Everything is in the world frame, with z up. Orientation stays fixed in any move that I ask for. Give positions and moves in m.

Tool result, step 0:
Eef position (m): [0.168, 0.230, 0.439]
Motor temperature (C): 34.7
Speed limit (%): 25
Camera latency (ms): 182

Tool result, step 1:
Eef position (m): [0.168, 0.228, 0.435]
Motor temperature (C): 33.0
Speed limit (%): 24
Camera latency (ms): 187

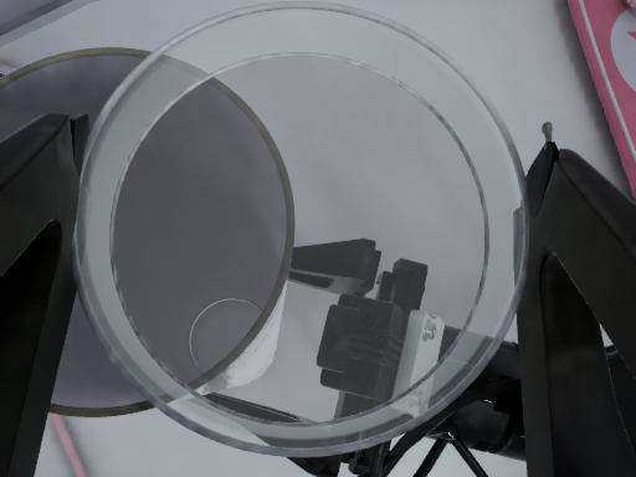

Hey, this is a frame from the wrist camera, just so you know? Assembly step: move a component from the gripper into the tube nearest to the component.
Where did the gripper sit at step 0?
[0.168, 0.230, 0.439]

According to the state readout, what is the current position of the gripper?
[0.168, 0.228, 0.435]

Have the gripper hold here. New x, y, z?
[0.168, 0.228, 0.435]
